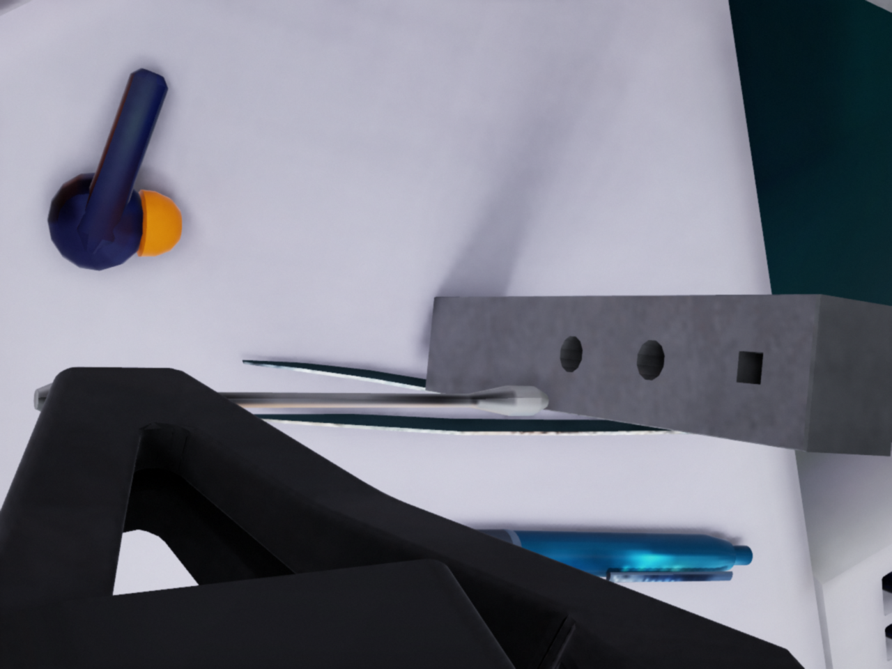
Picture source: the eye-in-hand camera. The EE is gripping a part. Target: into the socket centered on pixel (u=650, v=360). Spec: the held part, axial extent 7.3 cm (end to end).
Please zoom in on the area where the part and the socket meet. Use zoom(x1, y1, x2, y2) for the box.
zoom(290, 140, 750, 600)
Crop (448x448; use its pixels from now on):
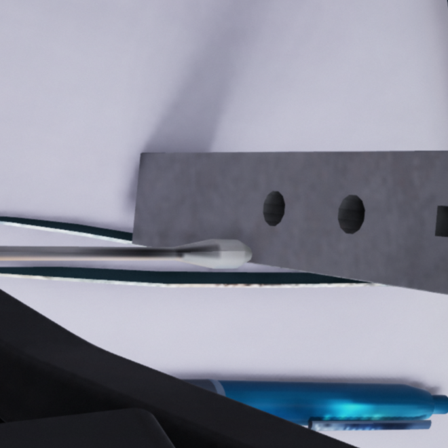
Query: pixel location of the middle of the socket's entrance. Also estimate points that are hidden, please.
(351, 214)
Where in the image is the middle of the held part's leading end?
(247, 253)
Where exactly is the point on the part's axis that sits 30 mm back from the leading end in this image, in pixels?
(80, 253)
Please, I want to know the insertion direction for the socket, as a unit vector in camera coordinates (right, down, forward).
[0.86, 0.09, 0.50]
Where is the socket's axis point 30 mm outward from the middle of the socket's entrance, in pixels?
(191, 197)
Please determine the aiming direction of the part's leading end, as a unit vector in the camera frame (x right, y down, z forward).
[0.82, 0.04, 0.57]
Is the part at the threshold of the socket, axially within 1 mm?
No
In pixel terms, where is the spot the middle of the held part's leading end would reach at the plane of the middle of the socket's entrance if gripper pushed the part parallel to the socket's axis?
(323, 259)
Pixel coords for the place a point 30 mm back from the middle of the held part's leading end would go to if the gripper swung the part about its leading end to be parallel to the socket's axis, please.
(73, 240)
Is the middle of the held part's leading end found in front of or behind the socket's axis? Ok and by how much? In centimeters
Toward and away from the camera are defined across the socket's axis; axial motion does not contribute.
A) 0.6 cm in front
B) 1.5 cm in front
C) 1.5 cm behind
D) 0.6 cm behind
D
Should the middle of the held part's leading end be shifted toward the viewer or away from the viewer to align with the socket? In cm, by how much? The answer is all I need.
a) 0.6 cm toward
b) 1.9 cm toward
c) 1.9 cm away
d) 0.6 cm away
a
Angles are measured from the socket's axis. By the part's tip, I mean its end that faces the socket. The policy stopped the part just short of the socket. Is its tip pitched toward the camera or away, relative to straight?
Its tip is pitched away from the camera.
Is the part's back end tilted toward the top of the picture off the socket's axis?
No
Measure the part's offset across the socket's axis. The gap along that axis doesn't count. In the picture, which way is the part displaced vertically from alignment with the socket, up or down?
Down
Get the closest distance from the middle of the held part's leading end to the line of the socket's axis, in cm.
1.0 cm
